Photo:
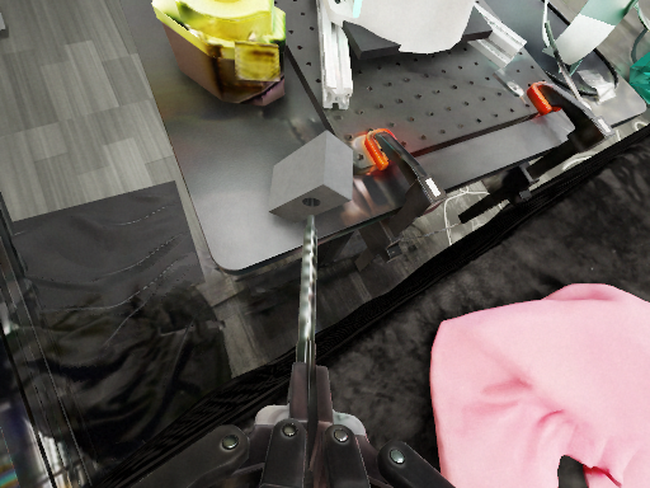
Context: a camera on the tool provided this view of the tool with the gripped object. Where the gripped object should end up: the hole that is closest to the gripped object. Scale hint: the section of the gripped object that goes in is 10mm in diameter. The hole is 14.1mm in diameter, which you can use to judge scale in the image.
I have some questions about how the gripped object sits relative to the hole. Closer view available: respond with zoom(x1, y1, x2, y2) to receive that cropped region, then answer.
zoom(230, 170, 360, 300)
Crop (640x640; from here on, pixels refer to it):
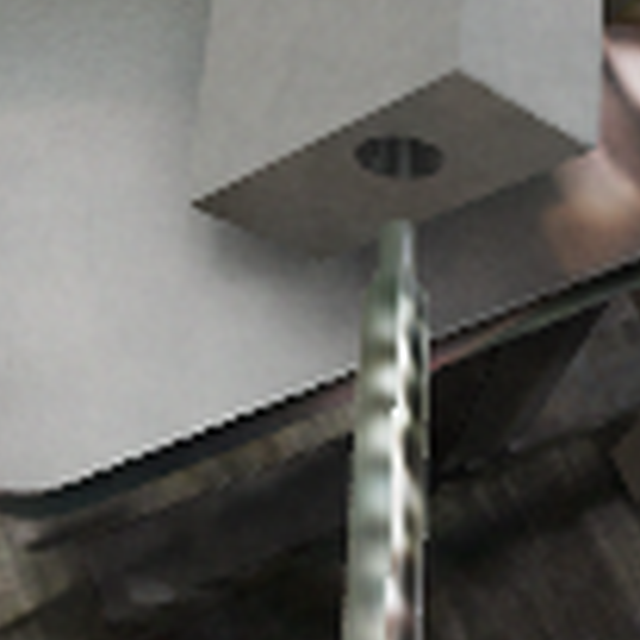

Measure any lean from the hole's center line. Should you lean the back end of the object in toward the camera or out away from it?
away
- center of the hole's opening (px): (400, 158)
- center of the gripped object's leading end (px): (397, 232)
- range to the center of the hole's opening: 21.5 cm
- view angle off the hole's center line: 61.8°
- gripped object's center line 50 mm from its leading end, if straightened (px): (373, 549)
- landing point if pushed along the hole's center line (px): (402, 169)
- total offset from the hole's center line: 3.6 mm
